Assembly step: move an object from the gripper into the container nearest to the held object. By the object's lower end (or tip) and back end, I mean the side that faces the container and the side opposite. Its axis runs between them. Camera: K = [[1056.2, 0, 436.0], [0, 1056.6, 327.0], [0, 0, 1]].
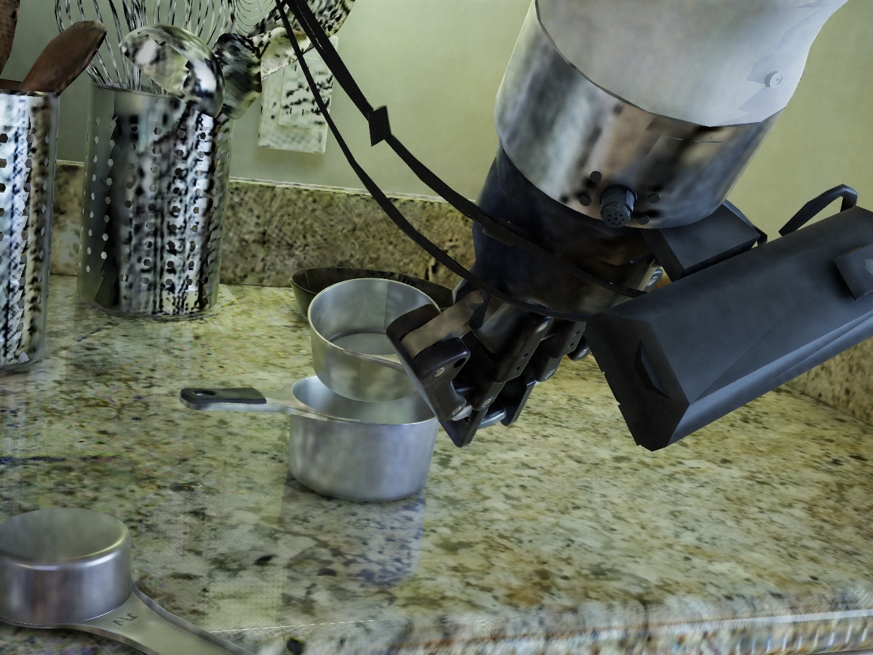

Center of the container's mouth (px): [367, 397]
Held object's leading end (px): [371, 366]
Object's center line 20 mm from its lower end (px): [373, 337]
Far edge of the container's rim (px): [370, 375]
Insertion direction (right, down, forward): [-0.14, 0.96, 0.23]
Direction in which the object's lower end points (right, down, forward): [-0.09, 0.81, 0.58]
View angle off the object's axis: 52°
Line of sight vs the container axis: 72°
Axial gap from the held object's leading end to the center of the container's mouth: 18 mm
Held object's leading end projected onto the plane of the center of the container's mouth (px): [367, 397]
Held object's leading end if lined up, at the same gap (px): [371, 365]
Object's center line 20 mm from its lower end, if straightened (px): [376, 331]
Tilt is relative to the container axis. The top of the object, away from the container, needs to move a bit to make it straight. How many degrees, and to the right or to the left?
3° to the right
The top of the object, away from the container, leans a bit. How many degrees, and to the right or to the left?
3° to the left
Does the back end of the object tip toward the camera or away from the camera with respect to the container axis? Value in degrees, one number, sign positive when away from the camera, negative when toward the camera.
-22
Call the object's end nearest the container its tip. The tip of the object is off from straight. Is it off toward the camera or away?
away
